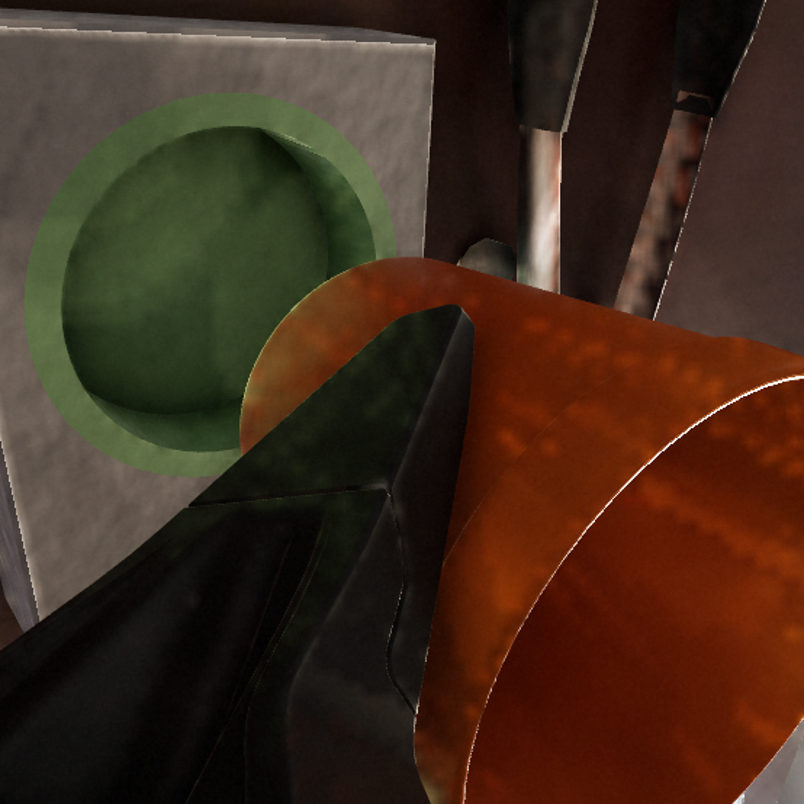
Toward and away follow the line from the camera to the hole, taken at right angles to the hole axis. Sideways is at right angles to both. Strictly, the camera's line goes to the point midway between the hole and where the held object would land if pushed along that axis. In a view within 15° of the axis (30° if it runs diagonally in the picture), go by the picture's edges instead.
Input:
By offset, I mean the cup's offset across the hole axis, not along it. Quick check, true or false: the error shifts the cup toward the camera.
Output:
False

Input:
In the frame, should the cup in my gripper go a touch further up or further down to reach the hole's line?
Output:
up

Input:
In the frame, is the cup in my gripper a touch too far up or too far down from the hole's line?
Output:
down

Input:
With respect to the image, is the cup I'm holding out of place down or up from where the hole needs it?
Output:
down

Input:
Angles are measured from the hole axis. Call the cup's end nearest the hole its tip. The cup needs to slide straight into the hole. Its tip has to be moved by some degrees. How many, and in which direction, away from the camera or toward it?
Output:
8 degrees, toward the camera.

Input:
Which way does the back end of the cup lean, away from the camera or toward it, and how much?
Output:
Toward the camera, 8 degrees.
